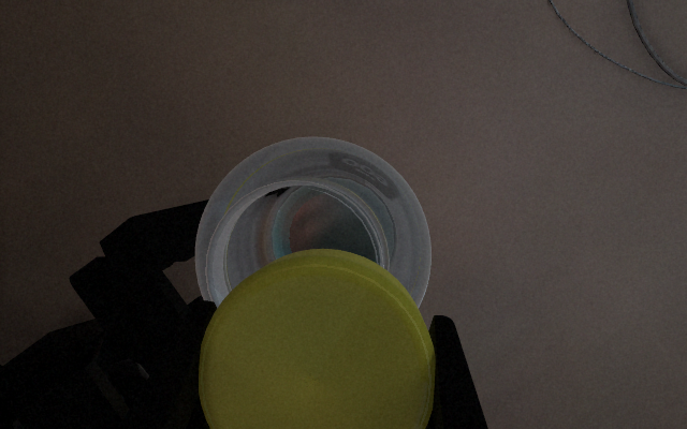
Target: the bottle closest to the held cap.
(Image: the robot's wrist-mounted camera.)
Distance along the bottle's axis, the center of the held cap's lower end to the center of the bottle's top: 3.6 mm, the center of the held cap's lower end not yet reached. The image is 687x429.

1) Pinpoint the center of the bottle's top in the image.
(294, 269)
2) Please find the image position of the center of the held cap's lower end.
(323, 352)
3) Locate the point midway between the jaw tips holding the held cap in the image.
(324, 319)
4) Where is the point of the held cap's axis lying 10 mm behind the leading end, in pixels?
(319, 366)
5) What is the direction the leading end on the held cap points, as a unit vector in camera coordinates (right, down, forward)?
[0.04, -0.02, 1.00]
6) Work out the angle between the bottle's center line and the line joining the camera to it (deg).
8°
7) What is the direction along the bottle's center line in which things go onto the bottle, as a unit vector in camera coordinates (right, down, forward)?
[0.03, 0.01, 1.00]
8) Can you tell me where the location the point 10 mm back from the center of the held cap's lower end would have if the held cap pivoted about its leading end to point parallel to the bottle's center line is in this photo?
(319, 364)
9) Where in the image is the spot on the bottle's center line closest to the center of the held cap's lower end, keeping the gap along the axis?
(292, 271)
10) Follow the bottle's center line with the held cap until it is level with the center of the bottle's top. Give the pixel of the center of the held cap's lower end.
(324, 348)
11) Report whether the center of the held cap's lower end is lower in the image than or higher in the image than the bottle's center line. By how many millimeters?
Lower, 16.2 mm
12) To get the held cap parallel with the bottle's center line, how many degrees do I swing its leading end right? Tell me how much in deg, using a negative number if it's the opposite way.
-1
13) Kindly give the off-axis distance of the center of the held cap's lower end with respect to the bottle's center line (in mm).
17.3 mm
